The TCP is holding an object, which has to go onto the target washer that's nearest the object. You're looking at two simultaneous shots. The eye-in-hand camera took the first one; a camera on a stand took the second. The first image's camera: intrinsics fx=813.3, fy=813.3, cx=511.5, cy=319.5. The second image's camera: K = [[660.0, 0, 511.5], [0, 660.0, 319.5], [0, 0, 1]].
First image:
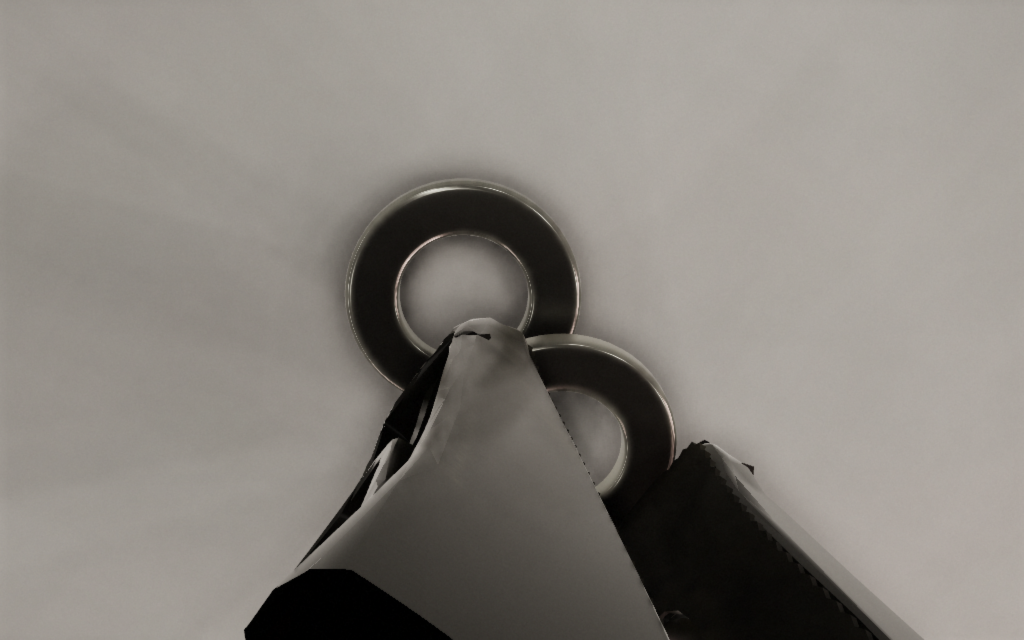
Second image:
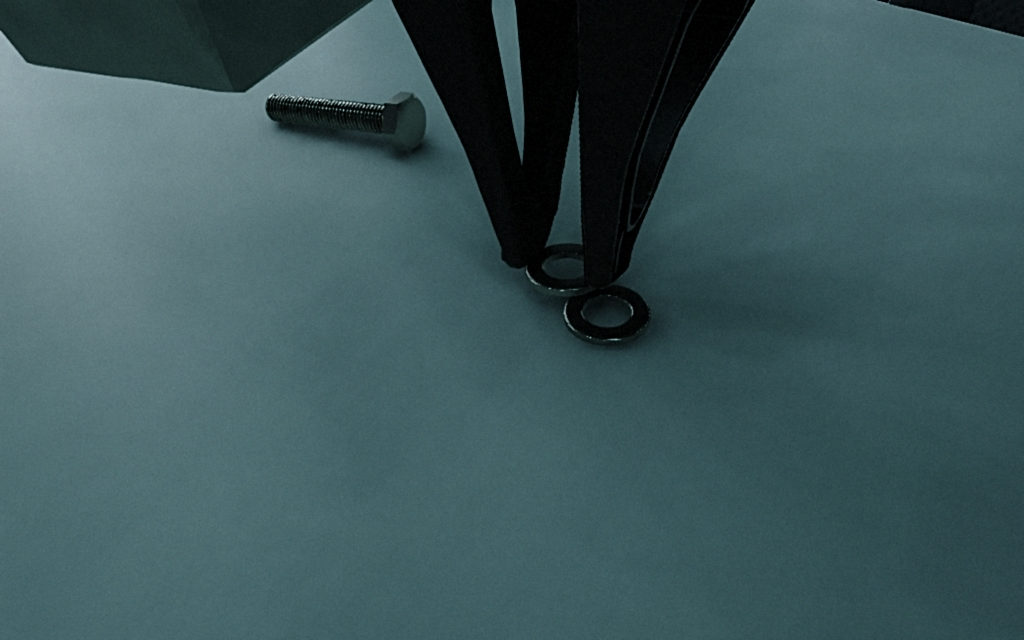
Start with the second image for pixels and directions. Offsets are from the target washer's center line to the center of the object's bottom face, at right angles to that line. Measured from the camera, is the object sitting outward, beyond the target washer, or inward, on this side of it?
Outward

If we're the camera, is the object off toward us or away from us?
away from us

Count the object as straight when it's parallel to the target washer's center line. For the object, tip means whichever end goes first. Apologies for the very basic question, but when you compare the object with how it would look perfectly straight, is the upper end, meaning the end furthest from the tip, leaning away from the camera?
Yes

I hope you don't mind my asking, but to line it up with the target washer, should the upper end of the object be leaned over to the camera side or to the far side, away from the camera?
Camera side

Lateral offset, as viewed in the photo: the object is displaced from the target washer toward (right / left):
Left
